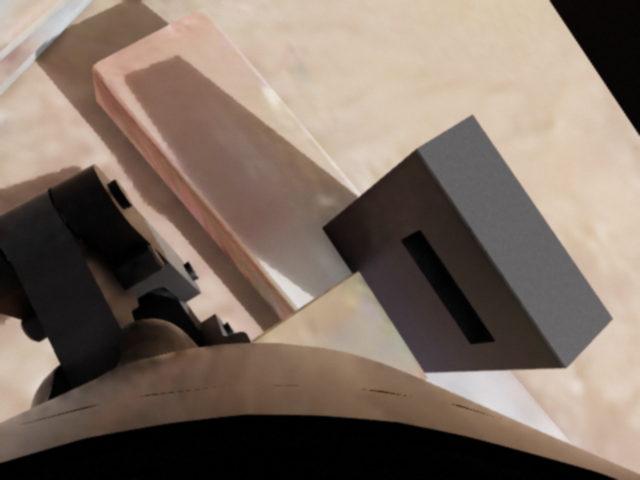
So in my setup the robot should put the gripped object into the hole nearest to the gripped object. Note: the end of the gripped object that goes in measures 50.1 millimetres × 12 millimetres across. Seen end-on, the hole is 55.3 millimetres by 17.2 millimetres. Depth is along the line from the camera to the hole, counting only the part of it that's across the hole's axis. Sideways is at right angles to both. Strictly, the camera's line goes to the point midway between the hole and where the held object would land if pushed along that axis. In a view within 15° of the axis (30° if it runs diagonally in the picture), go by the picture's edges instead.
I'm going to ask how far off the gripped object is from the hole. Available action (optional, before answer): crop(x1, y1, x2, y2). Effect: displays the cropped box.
crop(350, 190, 600, 440)
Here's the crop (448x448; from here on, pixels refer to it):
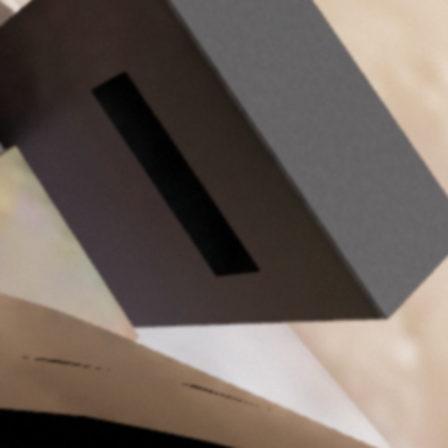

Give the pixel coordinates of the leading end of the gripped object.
[64, 244]

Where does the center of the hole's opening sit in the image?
[172, 177]

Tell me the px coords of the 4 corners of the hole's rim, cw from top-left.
[90, 89], [125, 70], [261, 271], [216, 276]

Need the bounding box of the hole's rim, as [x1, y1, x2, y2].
[90, 70, 261, 276]

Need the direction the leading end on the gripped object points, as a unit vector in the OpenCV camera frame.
[0.74, -0.46, 0.50]

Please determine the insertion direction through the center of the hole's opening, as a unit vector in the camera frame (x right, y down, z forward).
[0.76, -0.49, 0.41]

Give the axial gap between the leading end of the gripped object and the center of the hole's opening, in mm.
33

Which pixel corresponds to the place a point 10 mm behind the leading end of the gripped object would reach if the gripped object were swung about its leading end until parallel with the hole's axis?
[31, 270]

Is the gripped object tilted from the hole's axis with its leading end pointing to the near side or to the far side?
far side

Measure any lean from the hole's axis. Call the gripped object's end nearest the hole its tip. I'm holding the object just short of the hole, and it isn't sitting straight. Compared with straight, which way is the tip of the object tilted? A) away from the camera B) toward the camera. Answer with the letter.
A
